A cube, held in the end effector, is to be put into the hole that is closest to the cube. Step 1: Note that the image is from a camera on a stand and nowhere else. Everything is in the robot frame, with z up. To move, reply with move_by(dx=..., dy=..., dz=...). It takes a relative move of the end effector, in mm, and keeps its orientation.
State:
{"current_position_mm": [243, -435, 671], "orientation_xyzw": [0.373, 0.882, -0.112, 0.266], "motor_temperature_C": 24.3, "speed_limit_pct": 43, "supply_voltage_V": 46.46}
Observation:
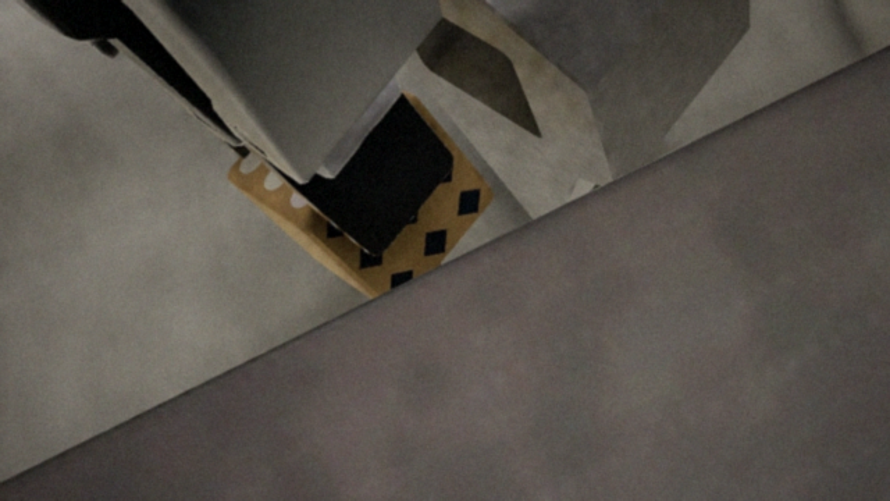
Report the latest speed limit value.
43%
